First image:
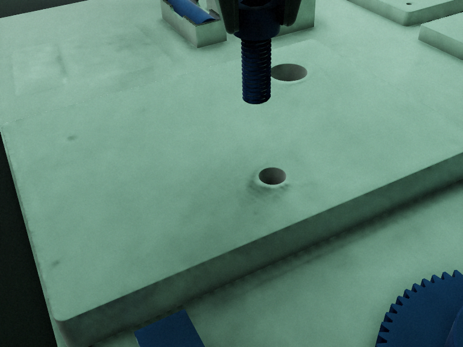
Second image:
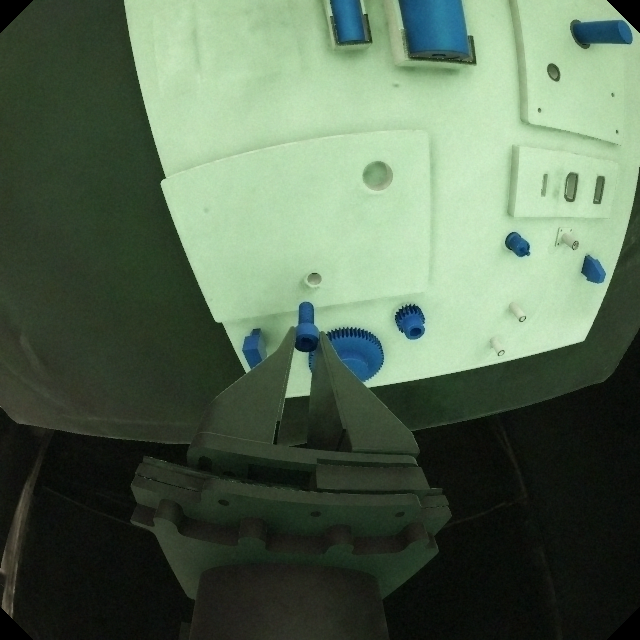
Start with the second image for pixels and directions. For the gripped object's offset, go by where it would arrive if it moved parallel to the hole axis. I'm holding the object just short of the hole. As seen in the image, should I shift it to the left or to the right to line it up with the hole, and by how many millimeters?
To the right, 5 mm
